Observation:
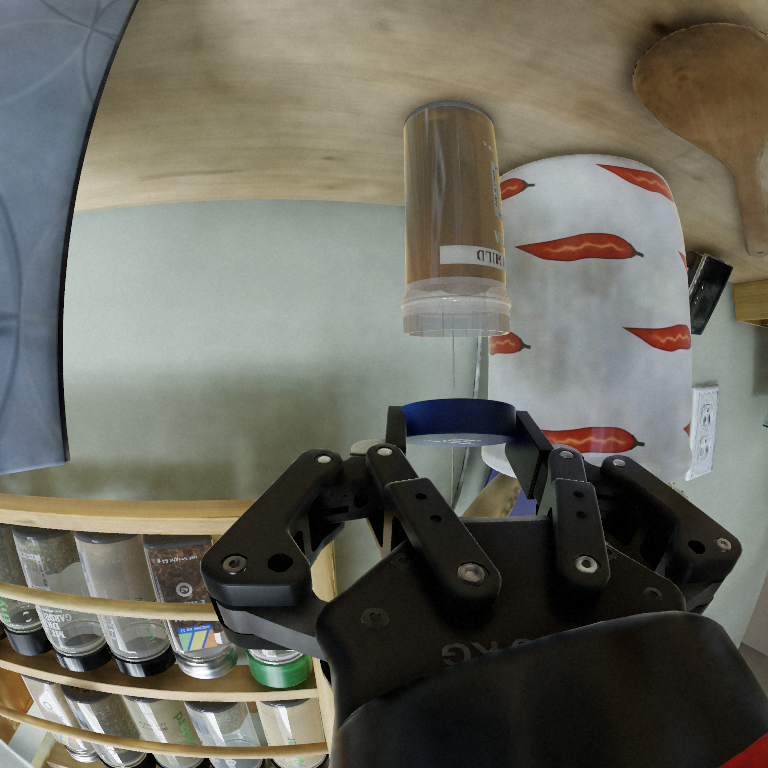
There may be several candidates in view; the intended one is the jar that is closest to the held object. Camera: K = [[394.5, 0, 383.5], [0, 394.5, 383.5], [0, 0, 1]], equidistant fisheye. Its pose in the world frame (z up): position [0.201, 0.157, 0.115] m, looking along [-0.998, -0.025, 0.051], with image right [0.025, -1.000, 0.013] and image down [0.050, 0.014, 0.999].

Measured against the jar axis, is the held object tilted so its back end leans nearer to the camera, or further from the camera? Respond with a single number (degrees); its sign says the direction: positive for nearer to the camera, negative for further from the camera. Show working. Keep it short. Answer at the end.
If it were straight, the held object would be seen about 97° from end-on
It's seen about 79° from end-on
Its back end leans 97 - 79 = 18° nearer to the camera, so its leading end points further from the camera
Answer: 18
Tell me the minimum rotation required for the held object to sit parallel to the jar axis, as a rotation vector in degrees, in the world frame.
[3, -18, 0]
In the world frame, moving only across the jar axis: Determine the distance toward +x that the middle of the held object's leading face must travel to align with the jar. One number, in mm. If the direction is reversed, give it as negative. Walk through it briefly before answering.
Move to the right ≈ -0.2 mm, along [0.21, -0.98, 0.00]
Move further from the camera ≈ -2.5 mm, along [-0.98, -0.21, 0.00]
x: -0.2 × 0.21 + -2.5 × -0.98 = 2.4 mm
Answer: 2.4
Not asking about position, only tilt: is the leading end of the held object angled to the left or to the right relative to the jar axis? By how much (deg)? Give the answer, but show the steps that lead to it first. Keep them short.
Leading end at (457, 411)
10 mm back along its center line: (457, 434)
If it were straight, that would be at (456, 434)
The difference has a component of 0.3 px to the right
At about 2.34 px/mm, that's 0.3 / 2.34 = 0.1 mm
Its back end leans asin(0.1 / 10) = 1° that way, so its leading end points to the left
Answer: 1° left
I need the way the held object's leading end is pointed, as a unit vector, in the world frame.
[-0.30, -0.05, -0.95]
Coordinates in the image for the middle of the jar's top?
(456, 334)
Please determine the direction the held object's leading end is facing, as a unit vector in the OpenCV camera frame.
[0.03, -0.97, 0.26]
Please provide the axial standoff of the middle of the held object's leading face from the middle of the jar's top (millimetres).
32.6
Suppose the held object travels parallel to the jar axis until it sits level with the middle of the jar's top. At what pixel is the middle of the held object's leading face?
(456, 334)
